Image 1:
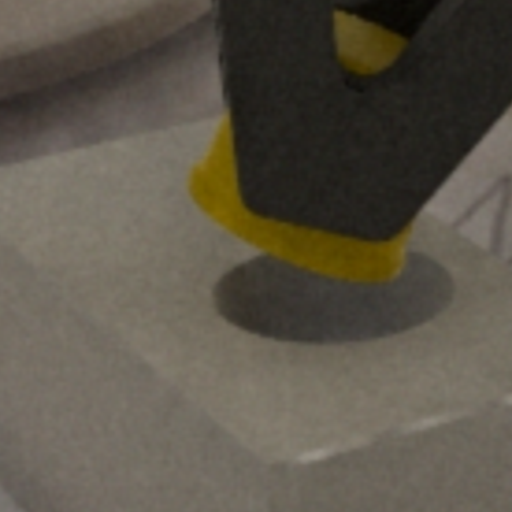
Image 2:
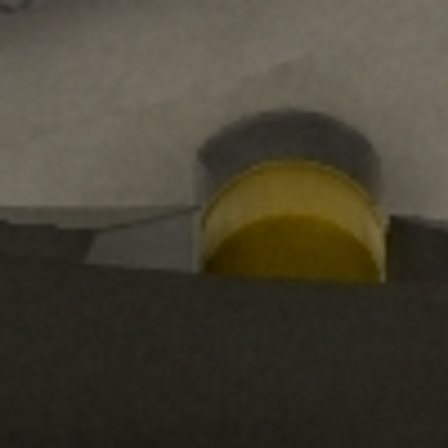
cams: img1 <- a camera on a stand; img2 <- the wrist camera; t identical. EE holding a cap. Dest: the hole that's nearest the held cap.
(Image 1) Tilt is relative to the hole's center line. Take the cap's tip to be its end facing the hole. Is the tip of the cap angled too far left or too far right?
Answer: Too far left
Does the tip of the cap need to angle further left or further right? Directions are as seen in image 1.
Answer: Further right
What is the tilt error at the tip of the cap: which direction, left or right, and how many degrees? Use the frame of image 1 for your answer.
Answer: Left, 25°
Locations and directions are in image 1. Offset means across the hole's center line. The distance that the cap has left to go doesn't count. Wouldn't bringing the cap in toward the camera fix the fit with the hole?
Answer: No
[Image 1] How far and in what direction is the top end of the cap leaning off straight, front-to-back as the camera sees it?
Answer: 5° away from the camera
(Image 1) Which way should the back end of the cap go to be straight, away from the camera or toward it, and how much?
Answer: Toward the camera, 5 degrees.
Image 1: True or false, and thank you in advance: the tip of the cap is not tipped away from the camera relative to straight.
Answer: True
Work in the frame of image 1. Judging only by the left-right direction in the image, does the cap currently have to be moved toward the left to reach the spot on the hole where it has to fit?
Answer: No
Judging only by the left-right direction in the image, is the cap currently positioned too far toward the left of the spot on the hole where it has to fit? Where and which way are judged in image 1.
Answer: Yes
